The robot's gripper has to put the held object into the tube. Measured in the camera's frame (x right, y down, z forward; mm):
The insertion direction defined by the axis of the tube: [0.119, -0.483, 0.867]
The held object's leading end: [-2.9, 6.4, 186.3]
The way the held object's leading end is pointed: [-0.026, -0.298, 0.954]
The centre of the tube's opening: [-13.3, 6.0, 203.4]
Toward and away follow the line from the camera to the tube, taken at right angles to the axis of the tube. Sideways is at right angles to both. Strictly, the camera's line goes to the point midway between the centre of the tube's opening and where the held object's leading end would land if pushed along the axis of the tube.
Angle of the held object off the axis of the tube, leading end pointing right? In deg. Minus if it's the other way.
-5

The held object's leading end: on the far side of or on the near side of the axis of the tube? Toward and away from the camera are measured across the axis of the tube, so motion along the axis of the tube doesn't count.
near side

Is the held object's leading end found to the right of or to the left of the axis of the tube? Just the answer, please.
right

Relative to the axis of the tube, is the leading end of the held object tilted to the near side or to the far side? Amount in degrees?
14° to the far side
